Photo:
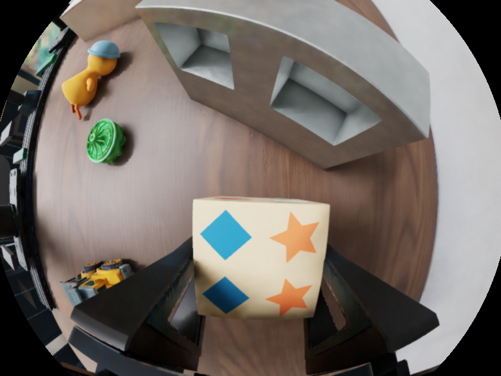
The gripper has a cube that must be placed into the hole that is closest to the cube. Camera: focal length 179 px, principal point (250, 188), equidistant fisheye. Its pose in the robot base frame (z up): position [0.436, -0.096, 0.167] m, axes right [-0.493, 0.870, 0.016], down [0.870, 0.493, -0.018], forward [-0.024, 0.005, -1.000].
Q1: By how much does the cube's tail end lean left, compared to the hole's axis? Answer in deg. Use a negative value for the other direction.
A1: -27.1
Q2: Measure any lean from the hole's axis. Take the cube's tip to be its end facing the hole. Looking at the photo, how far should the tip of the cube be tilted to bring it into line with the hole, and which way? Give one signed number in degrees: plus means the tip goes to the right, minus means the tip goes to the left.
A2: 27.1°
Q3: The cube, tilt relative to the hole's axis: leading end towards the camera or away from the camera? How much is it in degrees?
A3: Towards, 2.9 degrees
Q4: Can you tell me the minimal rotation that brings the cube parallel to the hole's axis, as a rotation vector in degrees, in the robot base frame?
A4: [0, 0, -27]
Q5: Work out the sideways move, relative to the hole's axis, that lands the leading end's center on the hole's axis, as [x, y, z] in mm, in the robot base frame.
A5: [0.0, 3.3, 2.5]
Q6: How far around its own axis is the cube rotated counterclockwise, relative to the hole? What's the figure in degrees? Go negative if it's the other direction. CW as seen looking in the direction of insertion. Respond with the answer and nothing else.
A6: 2.3
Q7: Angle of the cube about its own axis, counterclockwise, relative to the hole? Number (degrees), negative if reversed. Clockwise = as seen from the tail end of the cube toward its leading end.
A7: 2.3
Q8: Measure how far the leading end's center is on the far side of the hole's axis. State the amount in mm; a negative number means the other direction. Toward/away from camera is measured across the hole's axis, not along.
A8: 2.1
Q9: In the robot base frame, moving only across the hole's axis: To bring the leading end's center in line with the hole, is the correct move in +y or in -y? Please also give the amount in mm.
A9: +y, 3.3 mm
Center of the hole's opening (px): (316, 109)
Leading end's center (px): (260, 198)
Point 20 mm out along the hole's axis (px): (301, 139)
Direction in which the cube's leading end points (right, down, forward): [0.04, -1.00, 0.02]
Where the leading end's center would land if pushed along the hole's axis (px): (309, 108)
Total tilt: 27.3 degrees
